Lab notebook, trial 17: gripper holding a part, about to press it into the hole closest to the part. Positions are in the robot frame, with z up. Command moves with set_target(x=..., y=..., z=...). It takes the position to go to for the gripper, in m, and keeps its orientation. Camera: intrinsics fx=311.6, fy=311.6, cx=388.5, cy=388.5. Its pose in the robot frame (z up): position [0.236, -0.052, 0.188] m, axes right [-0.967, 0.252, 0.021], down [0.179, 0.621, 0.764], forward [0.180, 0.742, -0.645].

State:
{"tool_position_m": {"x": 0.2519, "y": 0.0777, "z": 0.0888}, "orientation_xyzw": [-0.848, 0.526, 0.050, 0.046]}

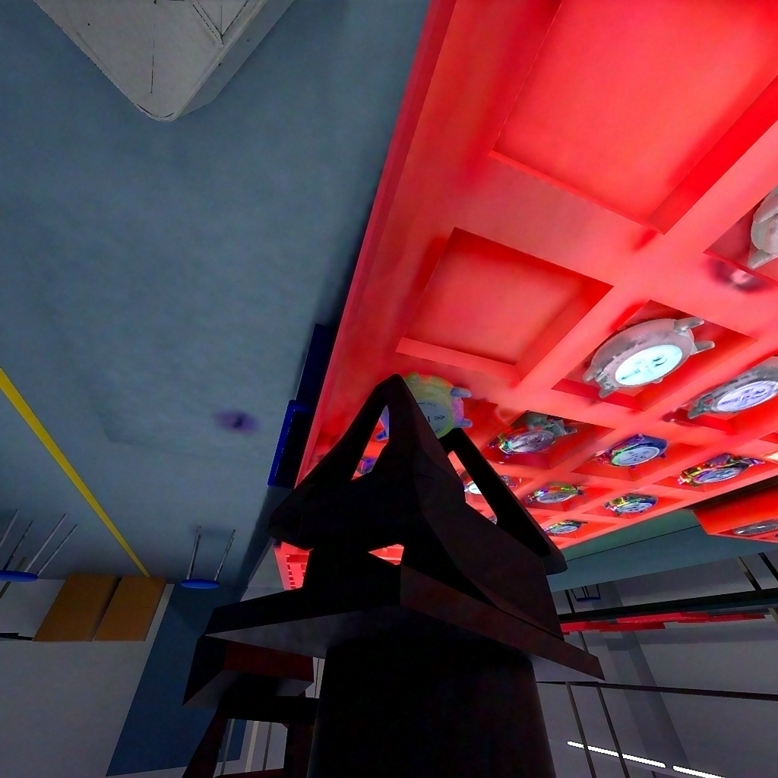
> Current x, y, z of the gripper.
{"x": 0.2519, "y": 0.0777, "z": 0.0888}
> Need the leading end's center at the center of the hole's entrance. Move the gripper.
set_target(x=0.2544, y=0.1011, z=0.0840)
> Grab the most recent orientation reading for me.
[-0.848, 0.526, 0.050, 0.046]
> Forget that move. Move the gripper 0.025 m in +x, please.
set_target(x=0.2769, y=0.0777, z=0.0888)
